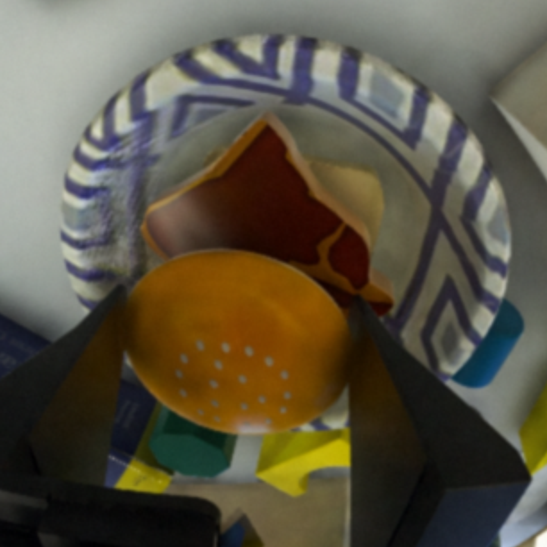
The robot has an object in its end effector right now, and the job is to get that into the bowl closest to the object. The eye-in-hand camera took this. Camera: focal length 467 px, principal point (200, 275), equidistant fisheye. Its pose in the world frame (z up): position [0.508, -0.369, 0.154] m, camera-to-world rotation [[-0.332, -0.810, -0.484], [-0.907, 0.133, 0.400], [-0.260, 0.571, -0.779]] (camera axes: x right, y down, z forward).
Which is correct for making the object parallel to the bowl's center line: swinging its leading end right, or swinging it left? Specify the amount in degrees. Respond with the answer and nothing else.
1.0° right
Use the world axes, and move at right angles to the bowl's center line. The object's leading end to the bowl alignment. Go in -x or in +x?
+x
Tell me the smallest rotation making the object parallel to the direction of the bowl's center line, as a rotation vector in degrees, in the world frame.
[-1, 1, 0]
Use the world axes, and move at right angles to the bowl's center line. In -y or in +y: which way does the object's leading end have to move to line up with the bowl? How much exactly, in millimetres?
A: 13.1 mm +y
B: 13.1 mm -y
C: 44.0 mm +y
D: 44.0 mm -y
B
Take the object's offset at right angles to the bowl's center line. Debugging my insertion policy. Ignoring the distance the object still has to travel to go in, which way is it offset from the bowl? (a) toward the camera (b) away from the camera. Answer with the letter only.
b
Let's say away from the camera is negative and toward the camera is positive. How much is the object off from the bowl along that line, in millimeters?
-16.3 mm
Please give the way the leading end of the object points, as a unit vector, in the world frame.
[0.02, 0.01, -1.00]
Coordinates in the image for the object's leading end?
(237, 340)
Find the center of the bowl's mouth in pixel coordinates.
(271, 288)
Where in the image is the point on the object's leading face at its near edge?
(259, 249)
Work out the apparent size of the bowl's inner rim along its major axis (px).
412
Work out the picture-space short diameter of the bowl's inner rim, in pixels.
342
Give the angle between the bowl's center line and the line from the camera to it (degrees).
37.6
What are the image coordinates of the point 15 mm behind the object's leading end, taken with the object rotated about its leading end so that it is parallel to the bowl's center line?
(227, 374)
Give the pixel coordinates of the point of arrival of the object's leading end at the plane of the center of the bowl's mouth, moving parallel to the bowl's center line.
(243, 321)
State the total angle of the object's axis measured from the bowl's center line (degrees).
1.2
